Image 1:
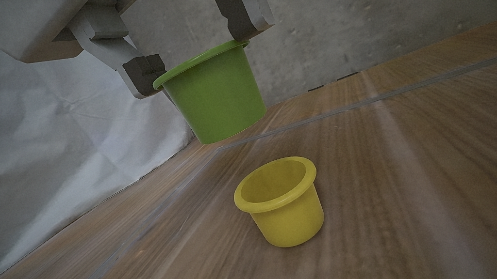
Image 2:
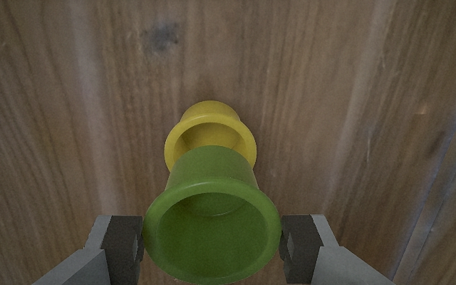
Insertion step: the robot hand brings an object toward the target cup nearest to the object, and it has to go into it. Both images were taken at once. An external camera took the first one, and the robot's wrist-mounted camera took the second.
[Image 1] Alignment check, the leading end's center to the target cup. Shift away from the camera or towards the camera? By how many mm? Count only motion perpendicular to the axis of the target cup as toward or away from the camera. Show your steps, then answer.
Image 1: leading end at (233, 125), target cup at (271, 178)
Image 2: leading end at (212, 182), target cup at (210, 156)
Let g be the gap along the axis, d the offset away from image 1's camera, and s the offset to the right in image 1
s ≈ -6.4 mm
In image 1 it looks 33.8 mm out along the axis: 0.89 g + 0.45 d + 0.01 s = 33.8
In image 2 it looks 11.8 mm out along the axis: 0.53 g + 0.76 d + 0.39 s = 11.8
Solving: g = 44.1 mm, d = -11.9 mm
Answer: Away, 11.9 mm

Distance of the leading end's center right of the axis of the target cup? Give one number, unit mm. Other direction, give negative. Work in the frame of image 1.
-6.4

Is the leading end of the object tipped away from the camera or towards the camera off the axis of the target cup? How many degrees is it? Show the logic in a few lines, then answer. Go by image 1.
If it were straight, the object would be seen about 80° from end-on
It's seen about 78° from end-on
Its tail end leans 80 - 78 = 2° towards the camera, so its leading end points away from the camera
Answer: Away, 2°

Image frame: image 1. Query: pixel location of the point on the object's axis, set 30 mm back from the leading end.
(206, 73)

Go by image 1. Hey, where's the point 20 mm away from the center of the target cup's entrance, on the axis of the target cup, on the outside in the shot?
(258, 152)

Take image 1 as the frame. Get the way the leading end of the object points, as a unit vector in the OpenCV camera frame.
[0.43, 0.86, 0.29]

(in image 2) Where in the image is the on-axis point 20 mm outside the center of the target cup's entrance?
(211, 175)

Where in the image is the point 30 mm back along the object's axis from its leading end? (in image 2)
(212, 227)

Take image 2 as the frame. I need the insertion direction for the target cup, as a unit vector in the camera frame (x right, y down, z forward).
[-0.05, -0.49, 0.87]

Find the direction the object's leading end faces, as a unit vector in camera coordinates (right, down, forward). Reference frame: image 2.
[-0.05, -0.47, 0.88]

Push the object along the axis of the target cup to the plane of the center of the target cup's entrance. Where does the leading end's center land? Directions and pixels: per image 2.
(211, 137)

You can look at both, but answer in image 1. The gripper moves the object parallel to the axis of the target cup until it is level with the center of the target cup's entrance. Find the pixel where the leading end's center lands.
(266, 191)
